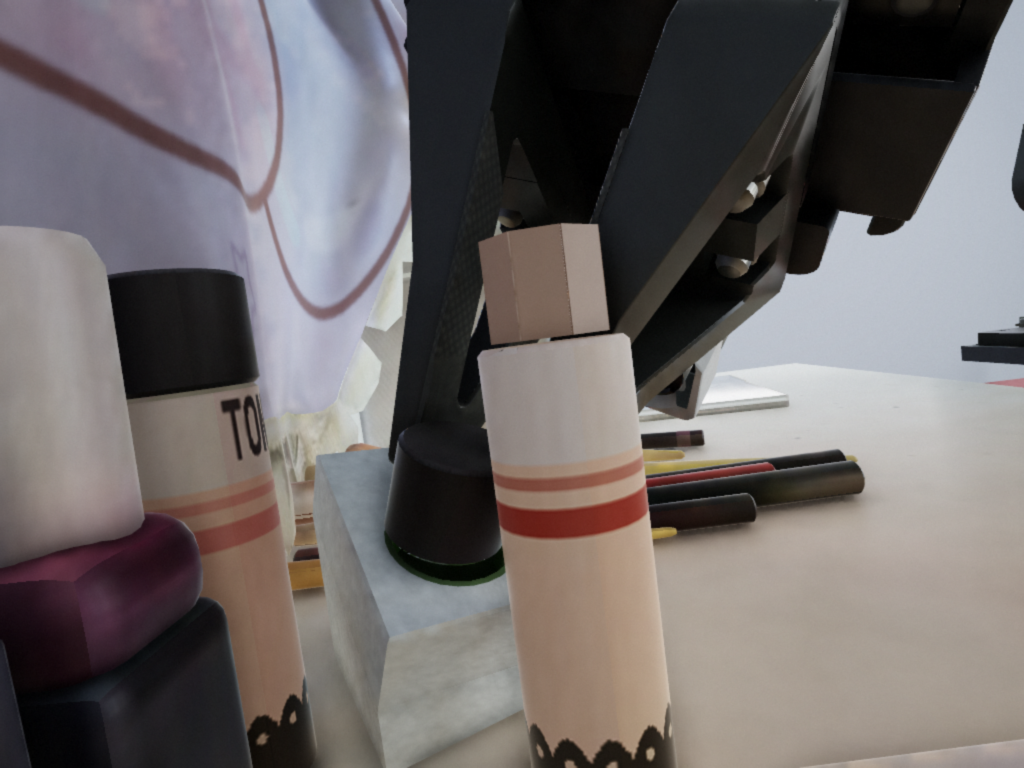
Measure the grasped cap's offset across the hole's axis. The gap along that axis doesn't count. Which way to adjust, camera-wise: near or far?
Far.
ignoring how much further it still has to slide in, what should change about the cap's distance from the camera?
make it farther
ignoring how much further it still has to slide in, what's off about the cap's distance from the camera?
it's too close
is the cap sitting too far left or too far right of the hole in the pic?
too far left
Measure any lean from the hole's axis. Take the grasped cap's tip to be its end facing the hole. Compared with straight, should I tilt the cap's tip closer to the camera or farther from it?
Farther from the camera.
